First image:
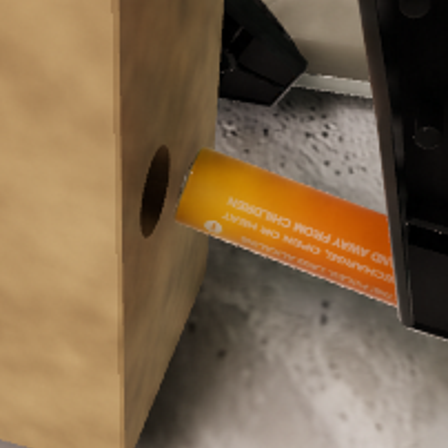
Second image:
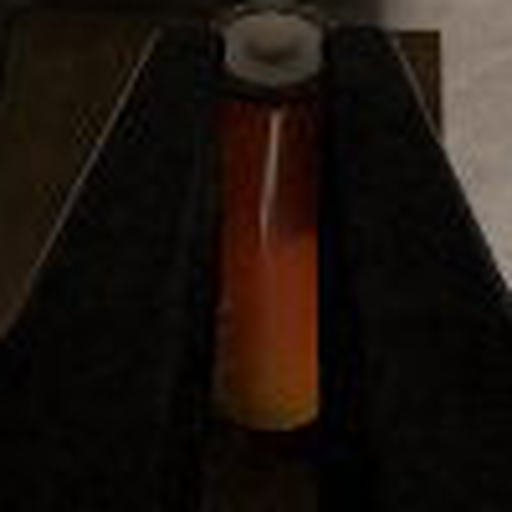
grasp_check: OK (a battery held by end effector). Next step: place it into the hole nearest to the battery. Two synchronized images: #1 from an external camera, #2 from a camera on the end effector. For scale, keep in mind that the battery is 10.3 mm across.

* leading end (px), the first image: (184, 181)
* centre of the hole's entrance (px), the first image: (155, 191)
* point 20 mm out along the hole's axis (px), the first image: (313, 223)
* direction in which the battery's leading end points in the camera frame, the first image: [-0.93, -0.35, 0.07]
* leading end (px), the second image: (272, 387)
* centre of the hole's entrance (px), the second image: (304, 397)
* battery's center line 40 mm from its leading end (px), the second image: (272, 79)
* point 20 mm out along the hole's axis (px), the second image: (311, 315)
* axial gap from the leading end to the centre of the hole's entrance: 2.9 mm
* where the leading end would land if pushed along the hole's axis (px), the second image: (271, 398)
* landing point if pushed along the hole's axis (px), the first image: (162, 177)
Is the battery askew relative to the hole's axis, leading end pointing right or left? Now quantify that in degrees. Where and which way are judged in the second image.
right, 1°
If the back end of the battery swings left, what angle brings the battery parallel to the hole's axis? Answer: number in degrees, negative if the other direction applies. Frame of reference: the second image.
-1
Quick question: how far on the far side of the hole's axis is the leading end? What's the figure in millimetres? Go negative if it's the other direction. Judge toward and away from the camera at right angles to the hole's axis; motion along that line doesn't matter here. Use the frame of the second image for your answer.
-0.3
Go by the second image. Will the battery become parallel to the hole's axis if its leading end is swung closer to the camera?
no
